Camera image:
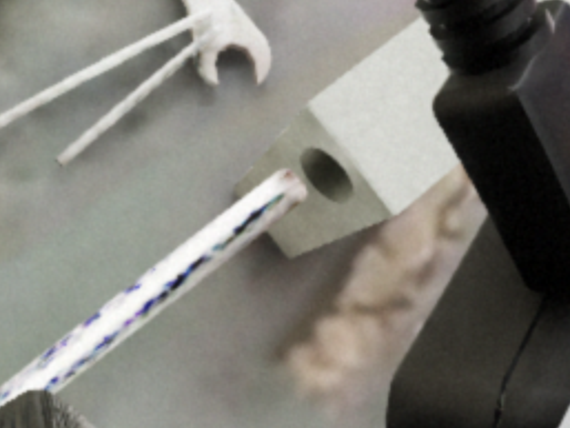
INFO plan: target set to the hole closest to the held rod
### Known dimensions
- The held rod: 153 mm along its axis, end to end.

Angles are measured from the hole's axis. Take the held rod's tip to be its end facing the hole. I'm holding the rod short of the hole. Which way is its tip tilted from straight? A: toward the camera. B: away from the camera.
A
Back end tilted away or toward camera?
away
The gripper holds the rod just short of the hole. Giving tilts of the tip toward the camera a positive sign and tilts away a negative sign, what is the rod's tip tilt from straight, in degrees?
+5.9°
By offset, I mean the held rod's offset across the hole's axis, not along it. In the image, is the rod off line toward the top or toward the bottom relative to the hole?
Toward the top
